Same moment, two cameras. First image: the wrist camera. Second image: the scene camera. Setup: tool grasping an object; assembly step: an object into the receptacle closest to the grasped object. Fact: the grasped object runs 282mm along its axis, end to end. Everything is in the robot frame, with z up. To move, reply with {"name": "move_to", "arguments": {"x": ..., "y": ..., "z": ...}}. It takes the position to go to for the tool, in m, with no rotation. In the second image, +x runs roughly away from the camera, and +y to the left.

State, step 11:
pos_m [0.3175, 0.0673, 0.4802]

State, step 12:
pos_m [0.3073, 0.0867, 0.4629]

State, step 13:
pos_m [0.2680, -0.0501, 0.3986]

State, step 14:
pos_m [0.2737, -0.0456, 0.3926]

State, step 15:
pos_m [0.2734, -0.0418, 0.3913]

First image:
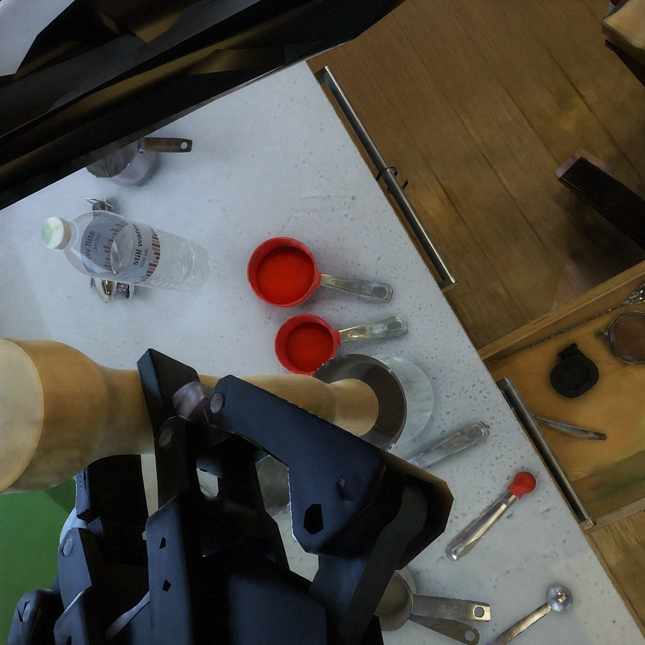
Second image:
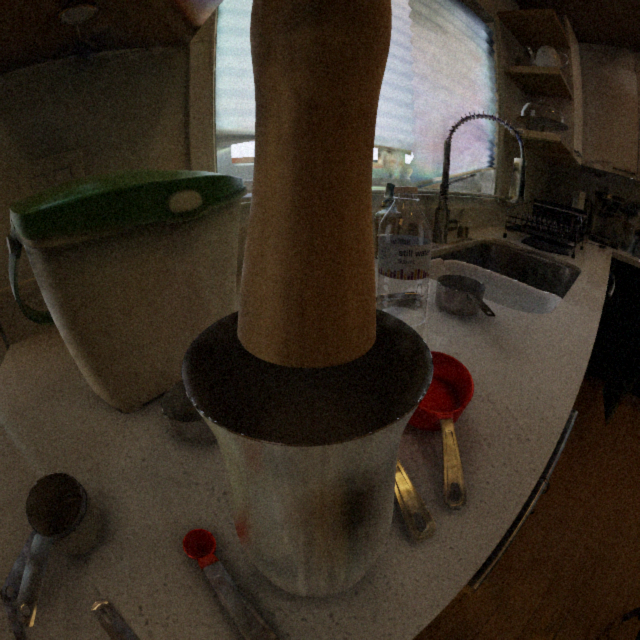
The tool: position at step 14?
[0.2737, -0.0456, 0.3926]
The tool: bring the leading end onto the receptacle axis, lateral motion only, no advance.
{"name": "move_to", "arguments": {"x": 0.2732, "y": -0.0417, "z": 0.3913}}
